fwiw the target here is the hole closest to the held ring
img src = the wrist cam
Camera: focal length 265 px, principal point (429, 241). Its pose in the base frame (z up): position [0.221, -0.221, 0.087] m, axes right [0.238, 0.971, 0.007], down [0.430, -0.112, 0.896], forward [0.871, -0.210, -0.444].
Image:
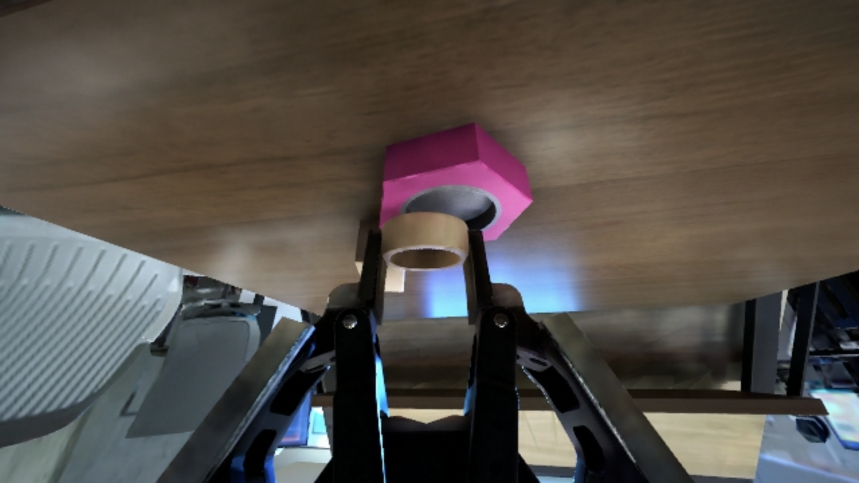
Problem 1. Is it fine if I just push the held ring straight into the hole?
Not yet. Swing the held ring's back end 6° toward the viewer, pivoting on its leading end. Shift the held ring 12.2 mm to the right and 2.9 mm toward the viewer. Then slide it straight in.

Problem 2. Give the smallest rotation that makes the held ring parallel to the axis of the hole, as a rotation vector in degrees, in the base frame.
[-1, -6, 0]

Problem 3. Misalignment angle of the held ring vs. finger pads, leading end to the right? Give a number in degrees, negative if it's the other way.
0

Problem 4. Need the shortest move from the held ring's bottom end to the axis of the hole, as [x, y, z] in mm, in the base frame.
[-0.4, 12.5, 0.0]

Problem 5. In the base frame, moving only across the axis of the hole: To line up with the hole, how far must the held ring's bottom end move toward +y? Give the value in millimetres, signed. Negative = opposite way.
12.5
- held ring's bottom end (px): (424, 230)
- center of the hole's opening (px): (449, 216)
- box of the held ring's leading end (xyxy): [381, 211, 467, 244]
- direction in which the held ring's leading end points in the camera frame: [-0.02, -0.94, 0.35]
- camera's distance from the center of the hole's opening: 12.7 cm
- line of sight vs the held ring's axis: 67°
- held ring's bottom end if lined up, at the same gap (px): (450, 226)
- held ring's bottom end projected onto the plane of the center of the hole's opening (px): (424, 220)
